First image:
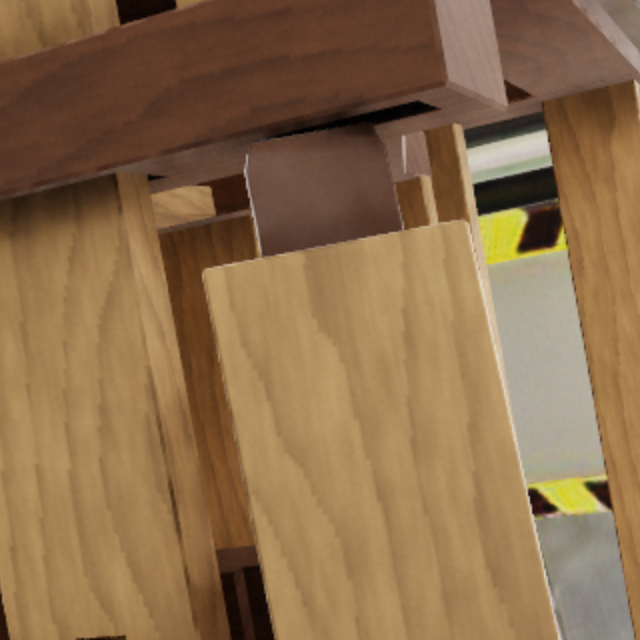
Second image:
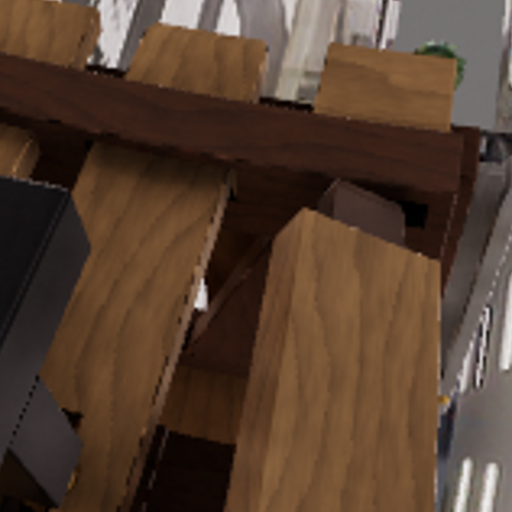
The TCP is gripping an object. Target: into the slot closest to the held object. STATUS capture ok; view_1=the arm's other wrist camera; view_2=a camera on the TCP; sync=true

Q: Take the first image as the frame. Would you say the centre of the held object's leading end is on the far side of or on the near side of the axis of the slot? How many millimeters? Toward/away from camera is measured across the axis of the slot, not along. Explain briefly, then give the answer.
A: The first image: leading end at (309, 137), slot at (346, 125)
The second image: leading end at (363, 197), slot at (374, 209)
Let g be the gap along the axis, d the offset away from the first image's camera, and s the offset to the right in the first image
s ≈ -3.3 mm
In the first image it looks 0.5 mm out along the axis: 0.99 g + 0.17 d = 0.5
In the second image it looks -1.6 mm out along the axis: 0.82 g + 0.54 d + 0.2 s = -1.6
Solving: g = 1.1 mm, d = -3.4 mm
So: 3.4 mm to the near side
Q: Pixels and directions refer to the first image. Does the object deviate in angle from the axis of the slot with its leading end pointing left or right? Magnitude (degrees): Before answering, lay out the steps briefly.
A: Leading end at (309, 137)
30 mm back along its center line: (382, 483)
If it were straight, that would be at (370, 482)
The difference has a component of 11.8 px right
At about 11.83 px/mm, that's 11.8 / 11.83 = 1.0 mm
Its rear end leans asin(1.0 / 30) = 2° that way, so its leading end points left
So: 2° left
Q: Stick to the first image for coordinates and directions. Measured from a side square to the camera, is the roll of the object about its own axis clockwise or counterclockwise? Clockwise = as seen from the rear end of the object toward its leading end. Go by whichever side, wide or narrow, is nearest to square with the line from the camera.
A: clockwise
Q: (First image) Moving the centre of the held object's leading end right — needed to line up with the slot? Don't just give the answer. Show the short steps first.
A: Leading end at (309, 137), slot at (346, 125)
Gap along the axis ≈ 1.0 mm
Pushed straight in, it lands at (307, 125)
Its miss has a component of 38.4 px left
Scale that way ≈ 11.52 px/mm
Offset = 38.4 / 11.52 = 3.3 mm
So: yes
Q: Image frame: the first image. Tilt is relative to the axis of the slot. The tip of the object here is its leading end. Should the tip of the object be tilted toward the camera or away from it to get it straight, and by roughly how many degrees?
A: Toward the camera, 6°
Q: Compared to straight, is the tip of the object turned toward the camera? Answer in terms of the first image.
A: No
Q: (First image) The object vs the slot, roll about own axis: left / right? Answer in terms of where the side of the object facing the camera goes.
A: right
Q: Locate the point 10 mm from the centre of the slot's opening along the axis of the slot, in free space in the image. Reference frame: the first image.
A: (366, 237)
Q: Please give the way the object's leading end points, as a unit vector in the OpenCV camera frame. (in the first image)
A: [-0.21, -0.97, 0.09]
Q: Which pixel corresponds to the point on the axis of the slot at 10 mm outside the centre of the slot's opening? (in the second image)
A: (364, 264)
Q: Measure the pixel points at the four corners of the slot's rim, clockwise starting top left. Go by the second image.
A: (327, 191), (424, 206), (420, 227), (325, 212)
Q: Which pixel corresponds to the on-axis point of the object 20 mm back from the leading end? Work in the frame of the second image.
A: (352, 307)
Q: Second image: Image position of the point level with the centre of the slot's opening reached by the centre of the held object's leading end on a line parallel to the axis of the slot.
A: (364, 191)
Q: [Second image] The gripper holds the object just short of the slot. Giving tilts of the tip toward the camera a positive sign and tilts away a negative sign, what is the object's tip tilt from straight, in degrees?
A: -5°
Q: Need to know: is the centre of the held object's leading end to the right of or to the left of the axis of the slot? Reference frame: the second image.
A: left
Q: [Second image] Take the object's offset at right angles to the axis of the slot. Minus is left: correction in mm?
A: 2.0 mm
